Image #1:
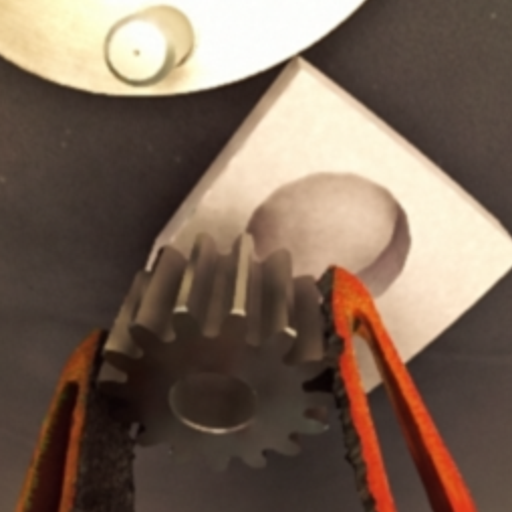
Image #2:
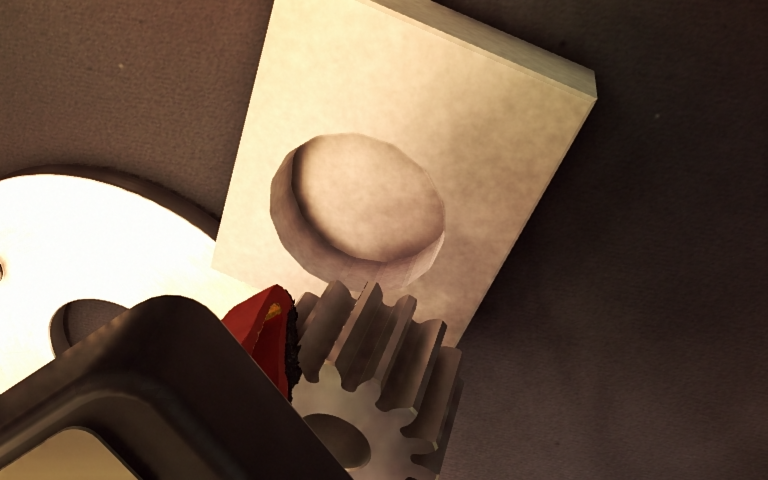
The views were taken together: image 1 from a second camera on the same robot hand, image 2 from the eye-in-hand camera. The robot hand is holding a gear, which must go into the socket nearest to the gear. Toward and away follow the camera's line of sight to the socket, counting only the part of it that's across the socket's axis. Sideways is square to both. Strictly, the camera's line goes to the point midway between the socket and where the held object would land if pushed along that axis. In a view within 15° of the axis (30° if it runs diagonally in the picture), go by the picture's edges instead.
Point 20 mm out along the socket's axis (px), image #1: (337, 301)
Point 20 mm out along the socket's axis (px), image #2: (329, 262)
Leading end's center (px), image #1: (226, 317)
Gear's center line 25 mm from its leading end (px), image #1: (214, 402)
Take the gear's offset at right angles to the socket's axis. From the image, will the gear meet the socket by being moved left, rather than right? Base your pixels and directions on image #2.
Yes
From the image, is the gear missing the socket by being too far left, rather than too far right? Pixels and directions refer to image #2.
No
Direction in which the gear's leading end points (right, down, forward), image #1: [0.06, -0.37, 0.93]
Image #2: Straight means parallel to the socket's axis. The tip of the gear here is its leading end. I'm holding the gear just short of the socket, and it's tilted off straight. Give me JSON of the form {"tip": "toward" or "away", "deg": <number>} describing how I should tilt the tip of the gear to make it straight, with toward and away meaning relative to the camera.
{"tip": "away", "deg": 3}
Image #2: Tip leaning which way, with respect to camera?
Toward the camera.
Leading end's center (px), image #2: (372, 356)
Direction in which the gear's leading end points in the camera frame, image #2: [0.29, -0.52, 0.80]
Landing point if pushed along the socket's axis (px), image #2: (393, 299)
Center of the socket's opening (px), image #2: (354, 218)
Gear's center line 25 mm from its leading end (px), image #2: (333, 441)
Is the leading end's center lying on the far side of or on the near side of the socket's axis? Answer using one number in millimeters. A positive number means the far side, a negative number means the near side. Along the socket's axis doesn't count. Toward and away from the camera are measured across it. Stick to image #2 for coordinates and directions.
17.2
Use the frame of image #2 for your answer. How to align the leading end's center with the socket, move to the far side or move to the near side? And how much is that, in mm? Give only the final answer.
Near side, 17.2 mm
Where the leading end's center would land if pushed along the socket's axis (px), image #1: (232, 260)
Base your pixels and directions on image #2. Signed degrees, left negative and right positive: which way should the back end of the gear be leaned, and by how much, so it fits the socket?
+2°
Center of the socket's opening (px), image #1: (327, 250)
